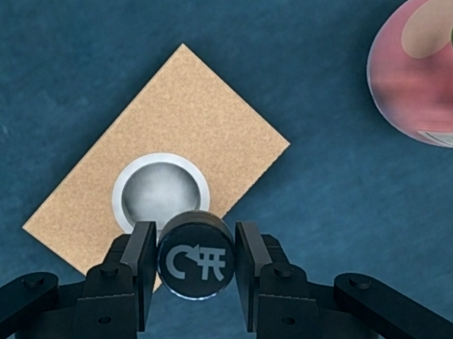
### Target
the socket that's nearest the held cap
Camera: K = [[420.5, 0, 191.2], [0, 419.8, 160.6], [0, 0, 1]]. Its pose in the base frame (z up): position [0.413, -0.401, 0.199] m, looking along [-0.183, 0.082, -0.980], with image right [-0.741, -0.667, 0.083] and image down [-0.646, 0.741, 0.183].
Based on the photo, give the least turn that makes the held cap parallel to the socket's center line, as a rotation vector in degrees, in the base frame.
[0, -8, 0]
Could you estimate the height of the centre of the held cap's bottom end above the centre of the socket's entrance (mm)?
22 mm
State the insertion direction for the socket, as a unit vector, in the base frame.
[0.00, 0.00, -1.00]
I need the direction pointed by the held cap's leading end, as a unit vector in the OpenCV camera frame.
[0.02, -0.09, 1.00]
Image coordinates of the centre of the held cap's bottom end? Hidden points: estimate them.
(196, 247)
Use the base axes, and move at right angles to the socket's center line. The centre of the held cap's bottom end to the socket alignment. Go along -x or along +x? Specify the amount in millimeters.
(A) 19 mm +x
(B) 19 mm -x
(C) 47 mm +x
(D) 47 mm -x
A
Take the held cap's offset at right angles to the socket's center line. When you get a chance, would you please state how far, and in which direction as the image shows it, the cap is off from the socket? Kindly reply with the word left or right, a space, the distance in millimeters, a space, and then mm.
right 11 mm
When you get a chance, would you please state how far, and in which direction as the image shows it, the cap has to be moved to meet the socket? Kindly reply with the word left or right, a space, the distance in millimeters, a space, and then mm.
left 11 mm
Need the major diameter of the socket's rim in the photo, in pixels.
80 px
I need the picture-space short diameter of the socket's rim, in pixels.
76 px
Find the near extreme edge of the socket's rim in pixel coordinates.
(155, 162)
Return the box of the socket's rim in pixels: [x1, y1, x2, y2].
[121, 161, 200, 238]
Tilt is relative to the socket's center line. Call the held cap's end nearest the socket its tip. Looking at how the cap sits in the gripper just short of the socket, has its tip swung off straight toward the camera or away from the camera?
Its tip has swung 6.1° away from the camera.
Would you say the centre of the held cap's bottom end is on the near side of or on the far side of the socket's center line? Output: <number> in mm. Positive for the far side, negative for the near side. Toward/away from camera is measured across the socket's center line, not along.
15
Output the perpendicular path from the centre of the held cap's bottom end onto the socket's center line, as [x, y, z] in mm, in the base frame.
[19.0, -0.9, 0.0]
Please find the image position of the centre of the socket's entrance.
(161, 200)
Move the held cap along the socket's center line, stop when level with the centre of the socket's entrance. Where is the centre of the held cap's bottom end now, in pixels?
(191, 228)
